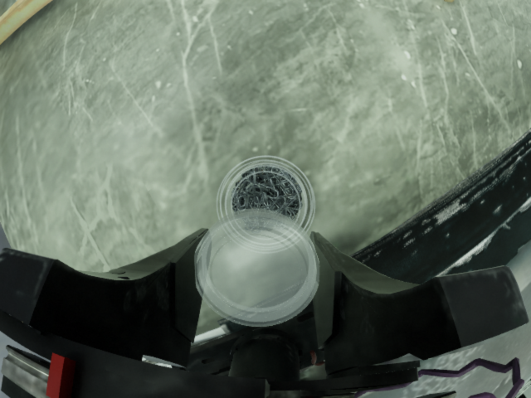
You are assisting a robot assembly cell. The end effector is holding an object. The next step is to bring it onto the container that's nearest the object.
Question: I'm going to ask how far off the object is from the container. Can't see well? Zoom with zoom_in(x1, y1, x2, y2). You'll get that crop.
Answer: zoom_in(150, 120, 420, 390)
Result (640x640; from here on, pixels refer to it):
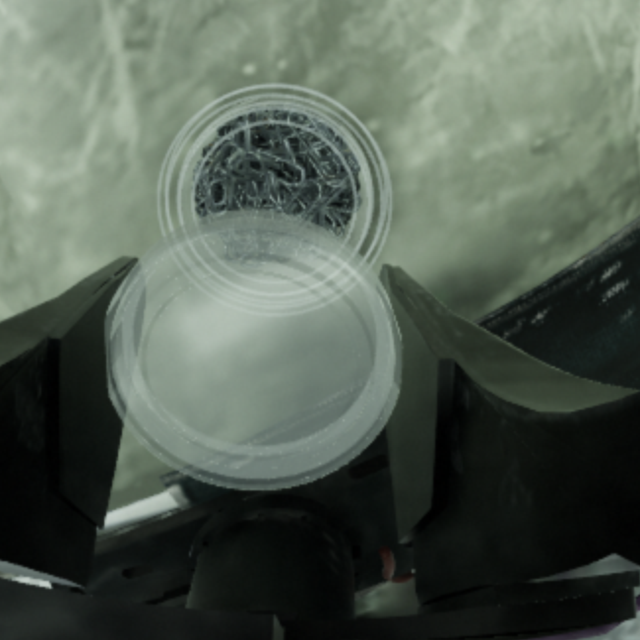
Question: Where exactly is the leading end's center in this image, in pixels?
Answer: (253, 346)
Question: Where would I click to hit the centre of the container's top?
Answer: (273, 204)
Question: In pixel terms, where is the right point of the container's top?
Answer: (372, 205)
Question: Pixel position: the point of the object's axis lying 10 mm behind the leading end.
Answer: (250, 369)
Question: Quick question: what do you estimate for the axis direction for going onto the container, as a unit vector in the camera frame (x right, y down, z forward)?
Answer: [0.04, -0.15, 0.99]
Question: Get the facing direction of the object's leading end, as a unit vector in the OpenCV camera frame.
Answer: [0.04, -0.21, 0.98]
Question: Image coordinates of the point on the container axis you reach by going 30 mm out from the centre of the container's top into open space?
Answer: (268, 231)
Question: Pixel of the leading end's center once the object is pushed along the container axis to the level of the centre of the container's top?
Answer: (262, 295)
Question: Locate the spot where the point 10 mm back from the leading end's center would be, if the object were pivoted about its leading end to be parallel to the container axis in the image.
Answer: (249, 366)
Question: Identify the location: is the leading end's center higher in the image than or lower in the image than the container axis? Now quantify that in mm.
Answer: 23.8 mm lower
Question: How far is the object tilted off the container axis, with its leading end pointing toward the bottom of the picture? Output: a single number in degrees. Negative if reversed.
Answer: -4
